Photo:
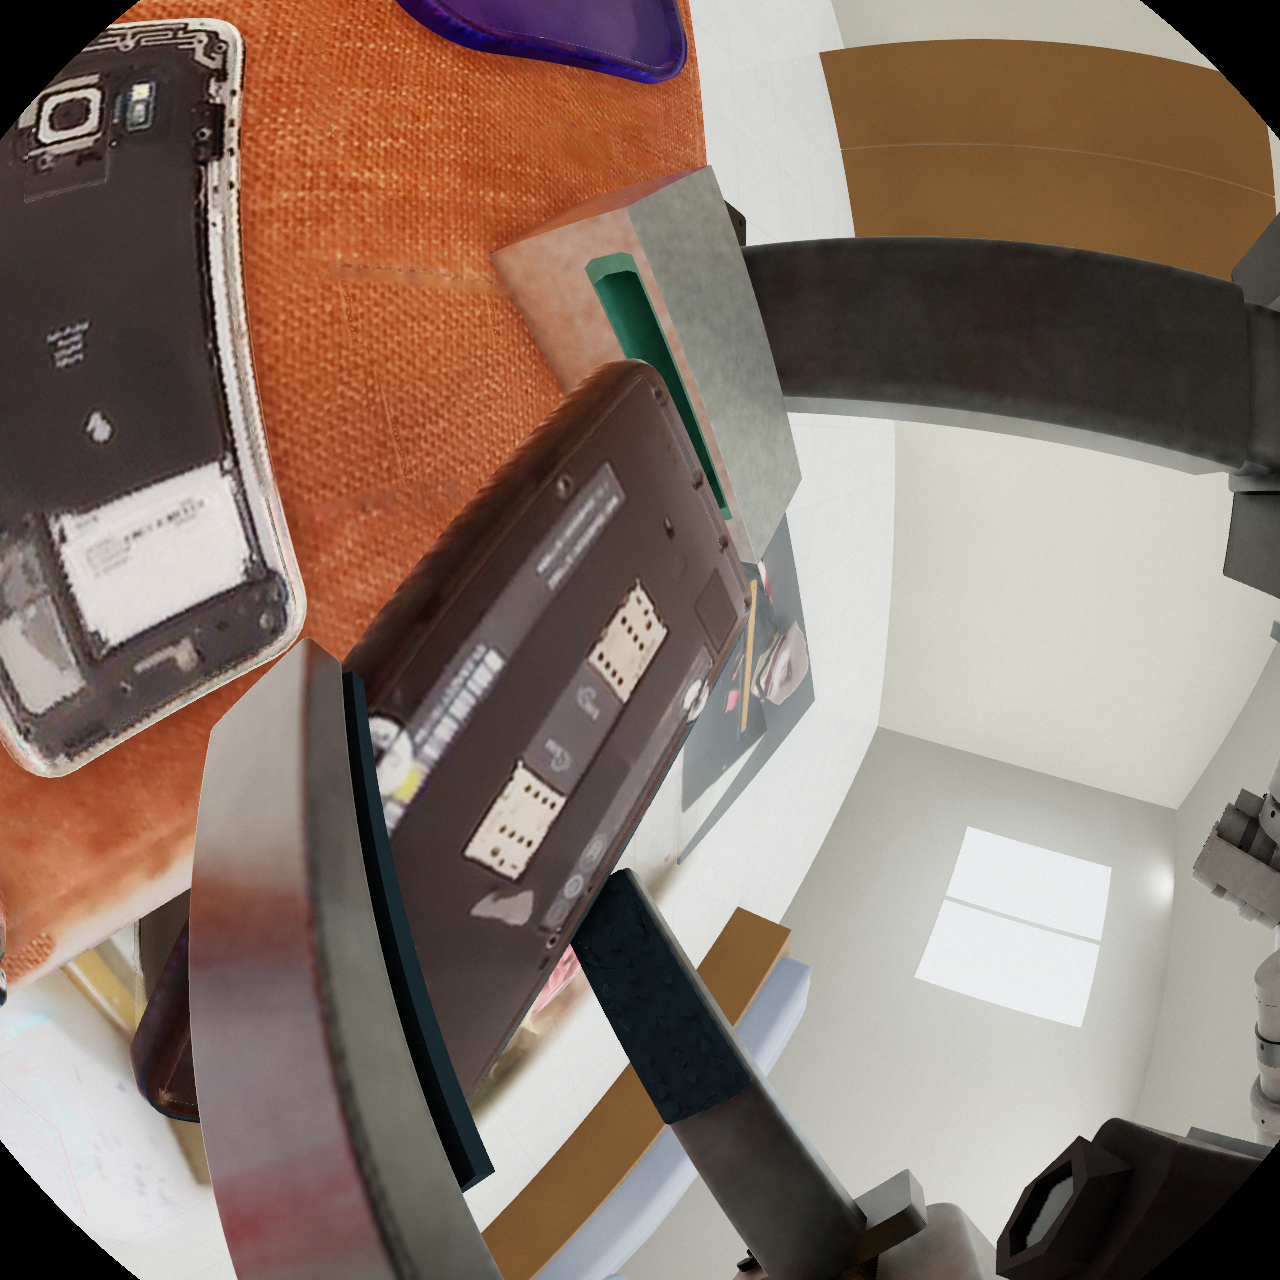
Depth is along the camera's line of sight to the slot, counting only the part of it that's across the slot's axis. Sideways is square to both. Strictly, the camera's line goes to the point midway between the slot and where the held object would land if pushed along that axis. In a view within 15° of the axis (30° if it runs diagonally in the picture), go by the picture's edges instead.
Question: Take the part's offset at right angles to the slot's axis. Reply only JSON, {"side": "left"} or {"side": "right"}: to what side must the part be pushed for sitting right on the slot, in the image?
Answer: {"side": "left"}
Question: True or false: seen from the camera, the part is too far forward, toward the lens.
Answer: True
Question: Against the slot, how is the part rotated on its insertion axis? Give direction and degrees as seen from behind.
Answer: Anticlockwise 2°
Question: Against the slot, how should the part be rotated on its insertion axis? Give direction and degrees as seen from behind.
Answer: Clockwise 2°
